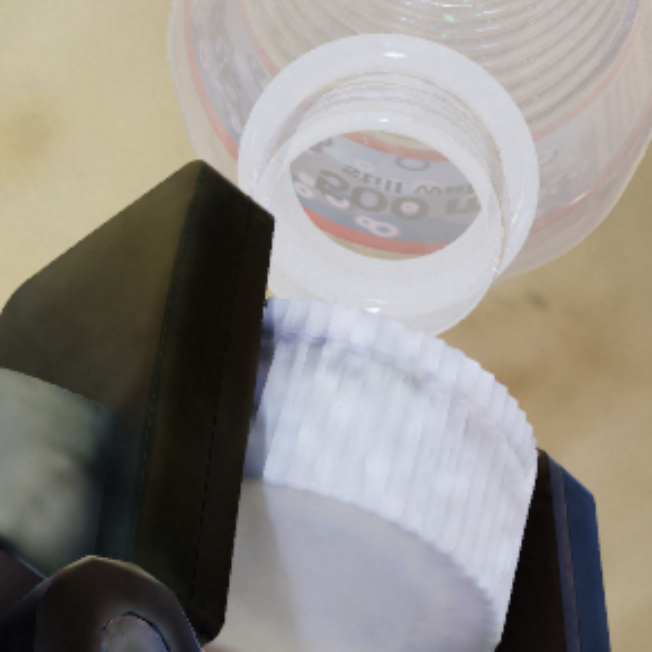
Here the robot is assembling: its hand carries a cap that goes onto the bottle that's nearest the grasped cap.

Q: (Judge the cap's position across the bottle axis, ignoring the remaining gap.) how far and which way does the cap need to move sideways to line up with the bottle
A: 0.8 mm left

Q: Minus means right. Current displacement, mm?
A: -0.8 mm

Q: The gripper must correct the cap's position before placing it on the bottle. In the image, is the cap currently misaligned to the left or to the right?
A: To the right

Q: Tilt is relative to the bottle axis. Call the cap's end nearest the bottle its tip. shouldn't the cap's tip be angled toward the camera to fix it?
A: no

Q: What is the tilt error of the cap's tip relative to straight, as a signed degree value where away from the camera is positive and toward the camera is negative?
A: -26°

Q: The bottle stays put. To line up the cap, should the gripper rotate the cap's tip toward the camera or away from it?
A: Rotate the tip 26° away from the camera.

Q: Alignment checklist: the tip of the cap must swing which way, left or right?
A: left

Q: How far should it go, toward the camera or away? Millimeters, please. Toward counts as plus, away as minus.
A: -3.4 mm

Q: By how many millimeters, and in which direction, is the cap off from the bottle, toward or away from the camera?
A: 3.4 mm toward the camera
